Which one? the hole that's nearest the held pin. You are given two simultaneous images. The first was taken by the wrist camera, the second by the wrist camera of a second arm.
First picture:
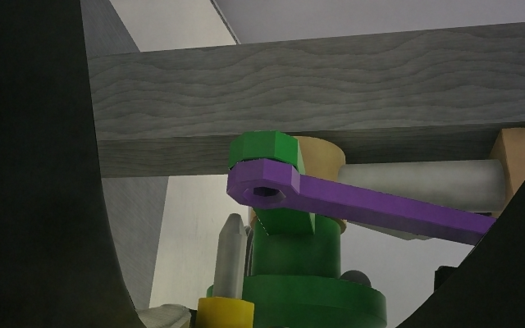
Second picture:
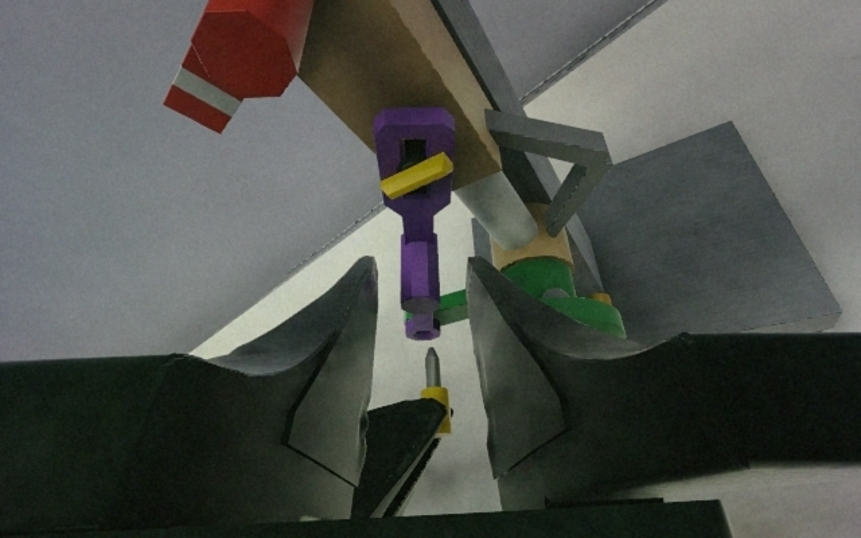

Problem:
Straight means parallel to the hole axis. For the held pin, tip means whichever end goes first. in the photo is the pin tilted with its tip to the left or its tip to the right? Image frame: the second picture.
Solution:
left
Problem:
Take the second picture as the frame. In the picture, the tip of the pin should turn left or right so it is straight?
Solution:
right
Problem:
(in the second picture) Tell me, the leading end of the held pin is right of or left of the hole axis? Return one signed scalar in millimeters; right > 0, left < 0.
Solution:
3.9
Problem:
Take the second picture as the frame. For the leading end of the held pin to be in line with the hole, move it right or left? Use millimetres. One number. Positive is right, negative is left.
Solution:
-3.9
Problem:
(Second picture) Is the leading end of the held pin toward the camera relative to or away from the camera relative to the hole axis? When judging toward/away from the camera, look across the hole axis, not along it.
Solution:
away
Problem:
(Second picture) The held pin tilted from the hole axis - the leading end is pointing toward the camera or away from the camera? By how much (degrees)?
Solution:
toward, 0.3°
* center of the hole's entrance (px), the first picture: [263, 195]
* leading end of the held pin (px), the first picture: [235, 214]
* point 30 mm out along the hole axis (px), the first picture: [256, 315]
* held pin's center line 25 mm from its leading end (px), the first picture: [224, 315]
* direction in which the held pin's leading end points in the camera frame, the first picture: [0.08, -0.91, 0.42]
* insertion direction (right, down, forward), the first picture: [0.06, -0.90, 0.44]
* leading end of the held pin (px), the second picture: [431, 347]
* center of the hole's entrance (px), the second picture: [423, 334]
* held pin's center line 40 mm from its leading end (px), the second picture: [437, 428]
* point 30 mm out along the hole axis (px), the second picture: [425, 393]
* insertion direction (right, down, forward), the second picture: [-0.04, -0.86, 0.51]
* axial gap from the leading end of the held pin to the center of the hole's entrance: 5.0 mm
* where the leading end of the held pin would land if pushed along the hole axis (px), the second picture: [430, 338]
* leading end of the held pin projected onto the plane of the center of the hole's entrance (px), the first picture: [236, 196]
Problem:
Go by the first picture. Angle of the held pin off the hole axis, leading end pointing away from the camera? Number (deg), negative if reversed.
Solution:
-1.5
